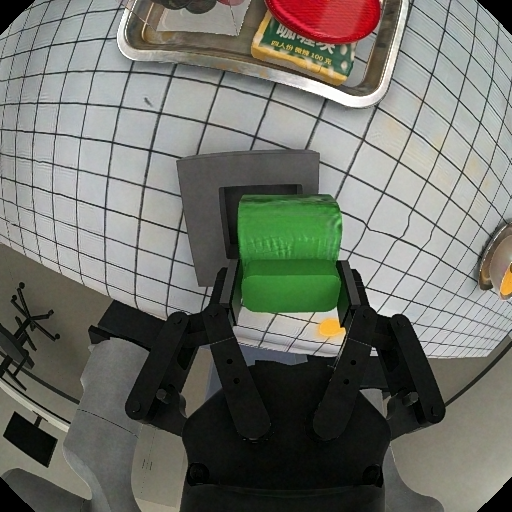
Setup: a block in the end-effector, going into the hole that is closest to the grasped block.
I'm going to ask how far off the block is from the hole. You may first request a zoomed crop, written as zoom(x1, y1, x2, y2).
zoom(190, 110, 430, 350)
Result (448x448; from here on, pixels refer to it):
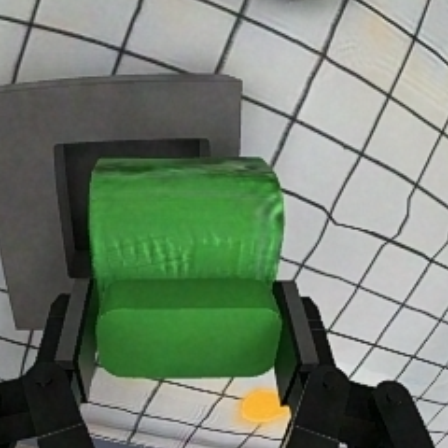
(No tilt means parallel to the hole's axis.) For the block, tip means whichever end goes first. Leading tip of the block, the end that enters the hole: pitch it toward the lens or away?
Toward the lens
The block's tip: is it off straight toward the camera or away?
Away, by 2°.
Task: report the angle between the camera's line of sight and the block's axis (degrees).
24 degrees
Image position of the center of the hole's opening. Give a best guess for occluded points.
(133, 212)
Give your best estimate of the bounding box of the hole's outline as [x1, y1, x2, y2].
[51, 138, 210, 278]
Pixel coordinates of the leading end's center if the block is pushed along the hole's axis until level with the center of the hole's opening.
(175, 210)
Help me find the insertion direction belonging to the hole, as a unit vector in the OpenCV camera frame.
[0.01, -0.50, 0.86]
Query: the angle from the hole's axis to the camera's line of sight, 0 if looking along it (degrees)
22 degrees
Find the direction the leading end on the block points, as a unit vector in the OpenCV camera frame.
[0.08, -0.49, 0.87]
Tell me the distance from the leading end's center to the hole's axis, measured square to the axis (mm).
19 mm
